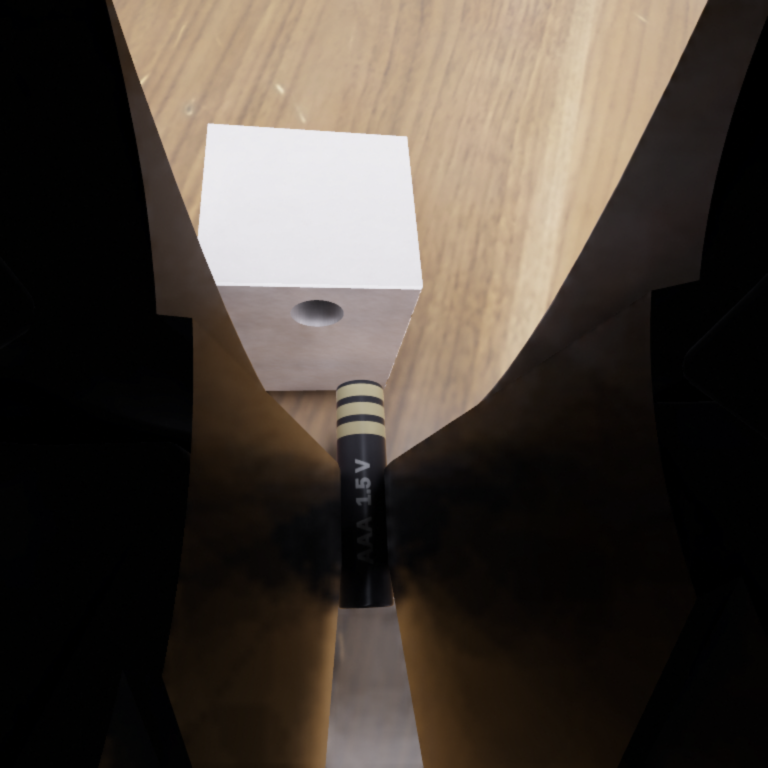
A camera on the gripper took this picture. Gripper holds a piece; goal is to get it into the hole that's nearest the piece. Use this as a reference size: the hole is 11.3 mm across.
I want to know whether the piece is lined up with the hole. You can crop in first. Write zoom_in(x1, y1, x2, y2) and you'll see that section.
zoom_in(190, 240, 570, 620)
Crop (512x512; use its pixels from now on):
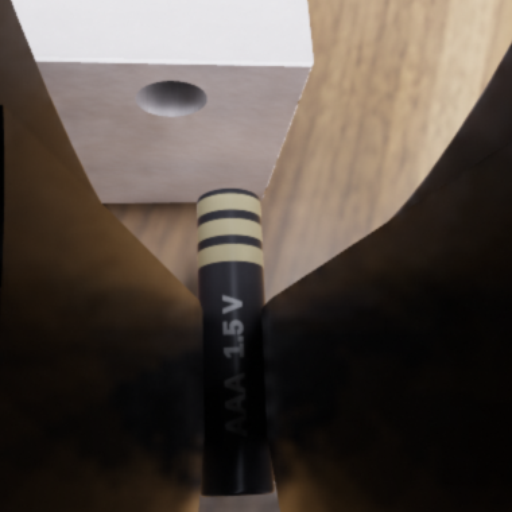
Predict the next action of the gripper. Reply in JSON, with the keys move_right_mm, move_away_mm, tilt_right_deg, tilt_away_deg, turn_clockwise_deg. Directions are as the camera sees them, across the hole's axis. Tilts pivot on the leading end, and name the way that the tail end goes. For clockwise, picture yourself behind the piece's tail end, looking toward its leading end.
{"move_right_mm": -8.6, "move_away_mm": -6.3, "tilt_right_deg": 1, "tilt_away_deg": 1, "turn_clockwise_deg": 0}
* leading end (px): [228, 194]
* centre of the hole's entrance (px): [171, 99]
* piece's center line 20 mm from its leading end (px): [232, 316]
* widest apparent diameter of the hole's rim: 72 px
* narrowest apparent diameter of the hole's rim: 35 px
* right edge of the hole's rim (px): [207, 98]
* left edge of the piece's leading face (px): [196, 194]
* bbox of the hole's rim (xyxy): [135, 81, 207, 116]
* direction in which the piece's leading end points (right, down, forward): [-0.05, -0.92, 0.39]
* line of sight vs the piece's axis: 67°
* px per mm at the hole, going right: 6.3
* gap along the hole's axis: 14.0 mm
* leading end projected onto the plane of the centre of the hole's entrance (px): [224, 117]
